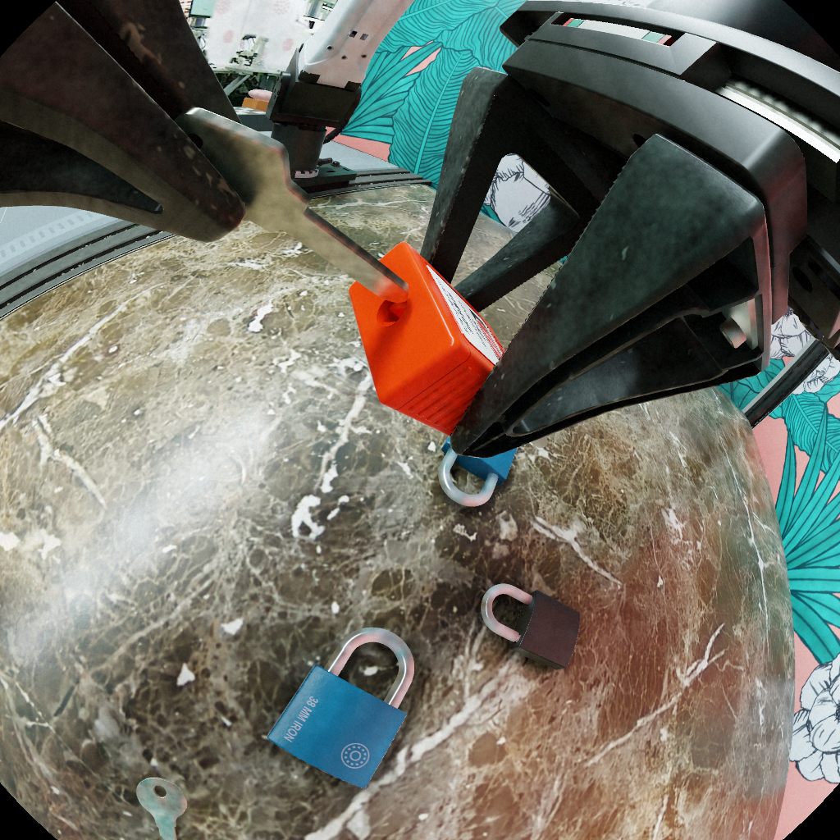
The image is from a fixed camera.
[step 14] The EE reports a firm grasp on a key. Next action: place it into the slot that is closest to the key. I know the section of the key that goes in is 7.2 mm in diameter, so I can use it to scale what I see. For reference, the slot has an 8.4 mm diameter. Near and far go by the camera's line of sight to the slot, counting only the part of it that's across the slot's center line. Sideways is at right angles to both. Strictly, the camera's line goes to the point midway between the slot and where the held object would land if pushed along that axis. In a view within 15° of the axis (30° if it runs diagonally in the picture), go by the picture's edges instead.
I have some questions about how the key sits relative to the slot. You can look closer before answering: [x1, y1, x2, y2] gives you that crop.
[300, 170, 520, 390]
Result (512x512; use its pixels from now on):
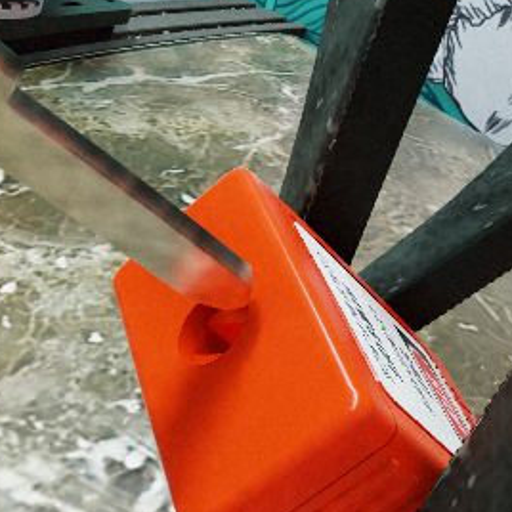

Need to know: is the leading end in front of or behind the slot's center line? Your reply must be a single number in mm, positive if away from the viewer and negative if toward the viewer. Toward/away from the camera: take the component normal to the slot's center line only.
-2.2

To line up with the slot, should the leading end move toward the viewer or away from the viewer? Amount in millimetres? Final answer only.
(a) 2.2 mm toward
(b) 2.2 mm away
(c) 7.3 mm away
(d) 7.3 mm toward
b

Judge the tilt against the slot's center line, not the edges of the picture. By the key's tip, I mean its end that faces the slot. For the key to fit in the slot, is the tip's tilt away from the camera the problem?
No

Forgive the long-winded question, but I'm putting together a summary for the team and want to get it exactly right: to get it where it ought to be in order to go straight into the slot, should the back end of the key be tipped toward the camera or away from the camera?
Toward

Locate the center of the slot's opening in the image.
[211, 325]

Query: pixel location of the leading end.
[240, 299]

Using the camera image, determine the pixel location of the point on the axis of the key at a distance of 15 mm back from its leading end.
[118, 207]

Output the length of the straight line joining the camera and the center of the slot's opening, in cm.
8.4 cm

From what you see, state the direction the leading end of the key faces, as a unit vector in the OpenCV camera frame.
[0.63, 0.32, 0.71]

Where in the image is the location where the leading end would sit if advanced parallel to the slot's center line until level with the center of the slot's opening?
[247, 304]

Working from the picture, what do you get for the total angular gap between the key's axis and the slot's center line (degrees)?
4.2

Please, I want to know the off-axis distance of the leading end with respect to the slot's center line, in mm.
4.1
